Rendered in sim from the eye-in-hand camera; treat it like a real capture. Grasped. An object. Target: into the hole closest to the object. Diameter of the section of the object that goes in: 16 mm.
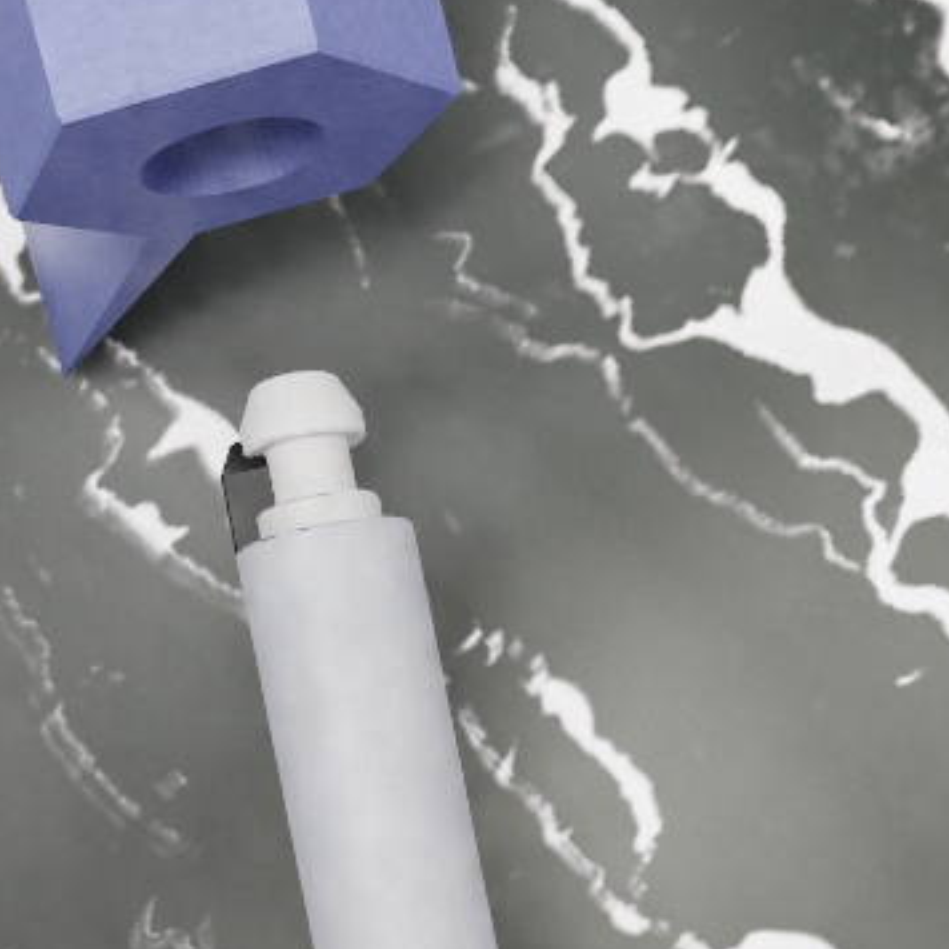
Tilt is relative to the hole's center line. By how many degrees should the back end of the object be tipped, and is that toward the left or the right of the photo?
3.3°, toward the right.

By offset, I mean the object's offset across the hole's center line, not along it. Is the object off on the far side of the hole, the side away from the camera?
Yes

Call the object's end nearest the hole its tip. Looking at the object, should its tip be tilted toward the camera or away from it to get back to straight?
toward

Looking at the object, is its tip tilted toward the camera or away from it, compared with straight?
away

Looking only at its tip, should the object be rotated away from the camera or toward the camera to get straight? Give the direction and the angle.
Toward the camera, 3.9°
